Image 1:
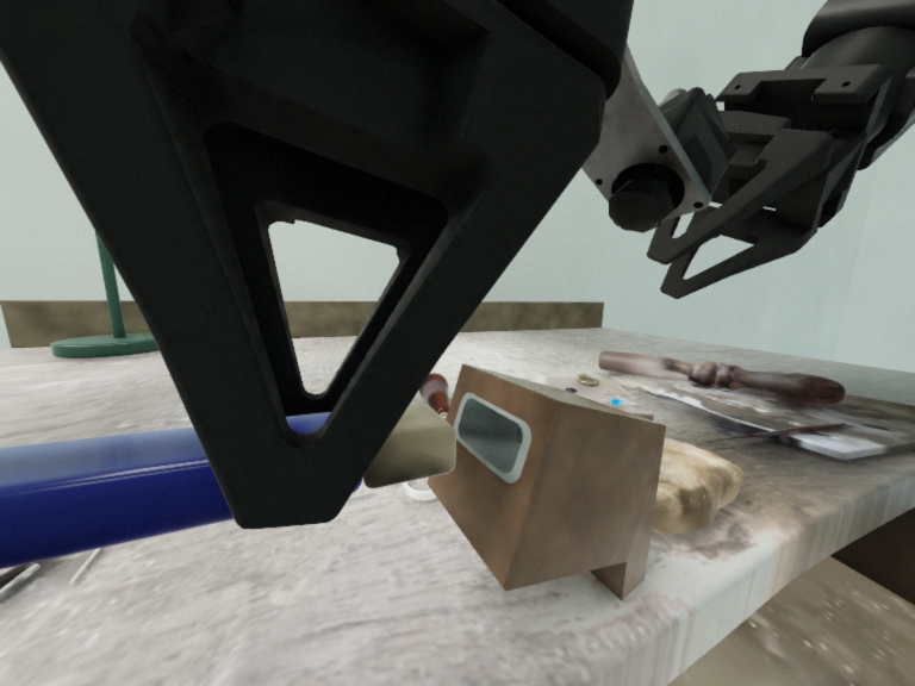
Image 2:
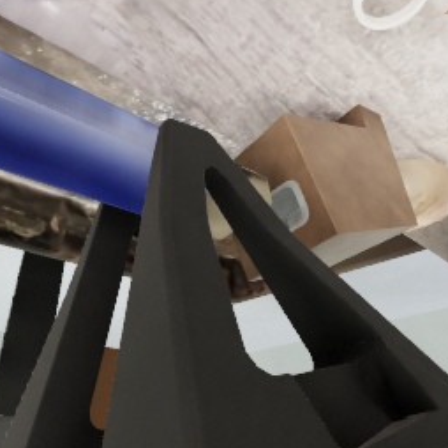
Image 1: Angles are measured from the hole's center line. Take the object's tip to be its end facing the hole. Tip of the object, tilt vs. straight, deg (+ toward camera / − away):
12.5°

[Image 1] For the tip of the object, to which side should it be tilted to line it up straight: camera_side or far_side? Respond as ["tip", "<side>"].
["tip", "far_side"]

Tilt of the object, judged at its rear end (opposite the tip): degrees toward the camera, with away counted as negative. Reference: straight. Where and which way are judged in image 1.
-12.5°

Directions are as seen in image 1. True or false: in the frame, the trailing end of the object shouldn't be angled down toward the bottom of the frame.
True

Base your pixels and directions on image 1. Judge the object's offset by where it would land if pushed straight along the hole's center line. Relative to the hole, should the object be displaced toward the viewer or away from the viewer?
Toward the viewer

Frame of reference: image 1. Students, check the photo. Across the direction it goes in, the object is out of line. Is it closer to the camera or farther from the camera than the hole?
Farther

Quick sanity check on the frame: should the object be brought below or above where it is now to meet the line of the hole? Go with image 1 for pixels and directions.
Above
